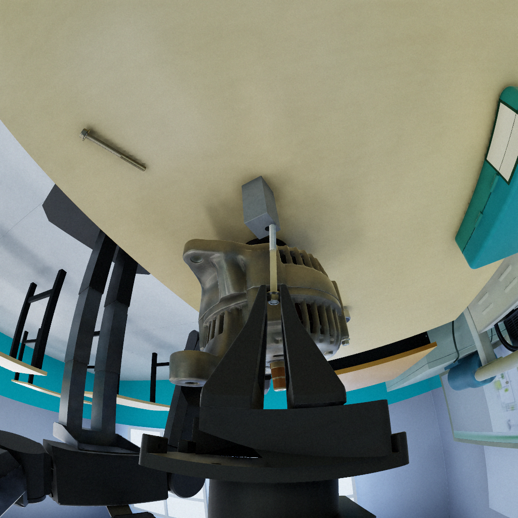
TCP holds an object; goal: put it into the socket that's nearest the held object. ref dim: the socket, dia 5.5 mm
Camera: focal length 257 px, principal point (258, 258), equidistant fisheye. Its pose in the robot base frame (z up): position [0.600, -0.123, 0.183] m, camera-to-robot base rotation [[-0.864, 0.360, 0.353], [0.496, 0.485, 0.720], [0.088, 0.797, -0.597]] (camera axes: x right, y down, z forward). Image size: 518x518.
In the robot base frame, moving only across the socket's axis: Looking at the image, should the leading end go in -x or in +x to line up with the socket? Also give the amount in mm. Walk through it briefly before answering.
Move right ≈ -3.4 mm, along [-0.93, 0.37, 0.00]
Move away from the camera ≈ 4.9 mm, along [0.37, 0.93, 0.00]
x: -3.4 × -0.93 + 4.9 × 0.37 = 5.0 mm
Final answer: 5.0 mm +x
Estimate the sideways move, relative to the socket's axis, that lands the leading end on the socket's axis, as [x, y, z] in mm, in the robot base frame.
[4.9, 3.3, 0.0]
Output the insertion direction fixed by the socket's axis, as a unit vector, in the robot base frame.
[0.00, 0.00, -1.00]
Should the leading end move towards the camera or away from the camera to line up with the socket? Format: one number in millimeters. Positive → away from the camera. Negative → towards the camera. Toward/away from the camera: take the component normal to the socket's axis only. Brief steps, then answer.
Leading end at (272, 225), socket at (268, 228)
Gap along the axis ≈ 2.2 mm
Pushed straight in, it lands at (272, 223)
Its miss has a component of 4.4 px towards the camera
Scale that way ≈ 0.9 px/mm
Offset = 4.4 / 0.9 = 4.9 mm
Final answer: 4.9
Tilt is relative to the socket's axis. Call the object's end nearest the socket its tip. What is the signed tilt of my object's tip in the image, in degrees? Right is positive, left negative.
6°
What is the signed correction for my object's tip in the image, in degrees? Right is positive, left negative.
-6°
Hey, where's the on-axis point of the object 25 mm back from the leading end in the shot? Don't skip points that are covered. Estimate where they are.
(273, 251)
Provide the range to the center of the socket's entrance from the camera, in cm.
19.8 cm
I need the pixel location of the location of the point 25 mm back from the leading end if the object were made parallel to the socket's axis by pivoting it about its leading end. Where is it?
(276, 251)
